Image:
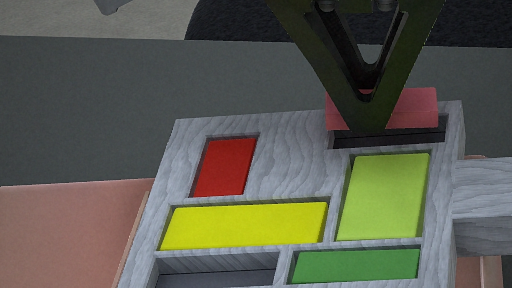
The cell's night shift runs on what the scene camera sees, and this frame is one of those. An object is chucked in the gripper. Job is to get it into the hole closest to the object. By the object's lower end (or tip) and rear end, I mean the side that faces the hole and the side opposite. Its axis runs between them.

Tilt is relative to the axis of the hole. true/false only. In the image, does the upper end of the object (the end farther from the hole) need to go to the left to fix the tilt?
true
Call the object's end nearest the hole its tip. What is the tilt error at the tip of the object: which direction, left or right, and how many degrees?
Left, 6°
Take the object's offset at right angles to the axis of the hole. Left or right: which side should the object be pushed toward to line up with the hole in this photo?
right
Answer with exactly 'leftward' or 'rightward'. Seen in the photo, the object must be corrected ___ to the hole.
rightward
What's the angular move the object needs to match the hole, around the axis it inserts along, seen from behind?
6 degrees clockwise
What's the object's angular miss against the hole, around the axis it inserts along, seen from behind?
6 degrees counterclockwise
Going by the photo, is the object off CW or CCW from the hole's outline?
It's off 6° CCW.
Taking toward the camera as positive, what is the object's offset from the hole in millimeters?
-5 mm
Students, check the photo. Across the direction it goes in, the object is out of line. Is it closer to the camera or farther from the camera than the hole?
Farther
